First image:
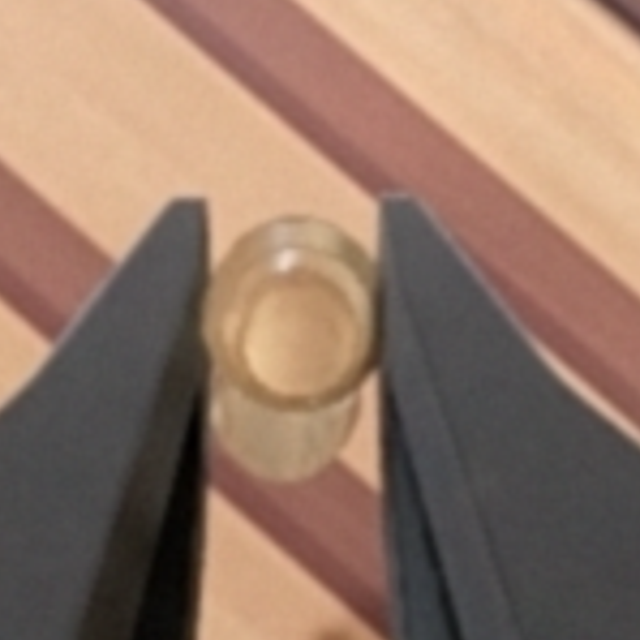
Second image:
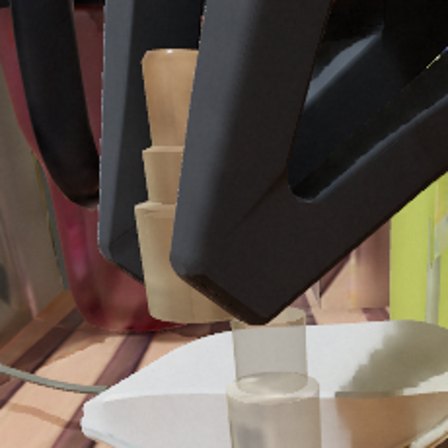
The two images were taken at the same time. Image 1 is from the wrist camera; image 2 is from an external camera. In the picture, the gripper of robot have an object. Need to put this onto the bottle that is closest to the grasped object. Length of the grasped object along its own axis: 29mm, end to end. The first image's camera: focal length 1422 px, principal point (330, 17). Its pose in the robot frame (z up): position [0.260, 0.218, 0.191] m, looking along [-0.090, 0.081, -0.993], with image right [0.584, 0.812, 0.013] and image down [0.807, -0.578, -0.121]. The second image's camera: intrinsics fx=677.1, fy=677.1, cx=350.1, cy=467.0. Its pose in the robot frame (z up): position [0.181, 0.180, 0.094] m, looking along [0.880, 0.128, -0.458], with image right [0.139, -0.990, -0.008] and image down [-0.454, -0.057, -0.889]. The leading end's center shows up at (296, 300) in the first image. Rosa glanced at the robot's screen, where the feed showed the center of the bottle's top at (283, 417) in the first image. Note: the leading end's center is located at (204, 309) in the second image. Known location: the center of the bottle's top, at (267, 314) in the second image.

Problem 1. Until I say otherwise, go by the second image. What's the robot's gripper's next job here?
Shift the object 8.5 mm right and 5.0 mm away from the camera. Then push it straight on.
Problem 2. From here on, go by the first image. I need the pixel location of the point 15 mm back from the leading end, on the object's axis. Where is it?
(297, 318)
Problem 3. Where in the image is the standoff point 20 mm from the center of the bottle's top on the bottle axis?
(278, 462)
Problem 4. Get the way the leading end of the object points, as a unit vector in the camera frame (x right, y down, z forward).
[-0.03, 0.11, 0.99]
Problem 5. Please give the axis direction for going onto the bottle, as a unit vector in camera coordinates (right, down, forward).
[-0.01, 0.12, 0.99]
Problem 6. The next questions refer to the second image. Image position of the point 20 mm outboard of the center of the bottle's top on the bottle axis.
(257, 159)
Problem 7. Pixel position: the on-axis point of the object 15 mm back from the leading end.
(191, 186)
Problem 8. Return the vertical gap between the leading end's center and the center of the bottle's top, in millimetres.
2.3 mm
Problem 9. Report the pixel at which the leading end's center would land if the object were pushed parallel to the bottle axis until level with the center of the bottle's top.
(206, 327)
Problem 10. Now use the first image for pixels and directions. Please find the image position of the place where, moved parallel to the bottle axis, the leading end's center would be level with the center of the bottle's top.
(296, 297)
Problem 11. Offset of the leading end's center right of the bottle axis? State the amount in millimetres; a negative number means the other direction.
1.0
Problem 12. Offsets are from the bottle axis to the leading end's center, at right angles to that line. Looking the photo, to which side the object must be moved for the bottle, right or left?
Left
